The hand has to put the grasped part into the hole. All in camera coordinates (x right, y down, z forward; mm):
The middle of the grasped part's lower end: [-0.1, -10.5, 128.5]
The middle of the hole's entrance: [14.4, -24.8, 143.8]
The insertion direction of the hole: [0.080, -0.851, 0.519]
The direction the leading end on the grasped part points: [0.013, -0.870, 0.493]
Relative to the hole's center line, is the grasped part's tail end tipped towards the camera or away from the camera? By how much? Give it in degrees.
2° away
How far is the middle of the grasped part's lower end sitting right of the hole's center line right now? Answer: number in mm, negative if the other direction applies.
-12.9
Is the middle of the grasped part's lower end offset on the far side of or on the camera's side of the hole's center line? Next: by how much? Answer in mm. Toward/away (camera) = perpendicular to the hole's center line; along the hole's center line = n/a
5.6 mm to the camera's side
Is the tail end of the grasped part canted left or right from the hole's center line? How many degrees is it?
4° right
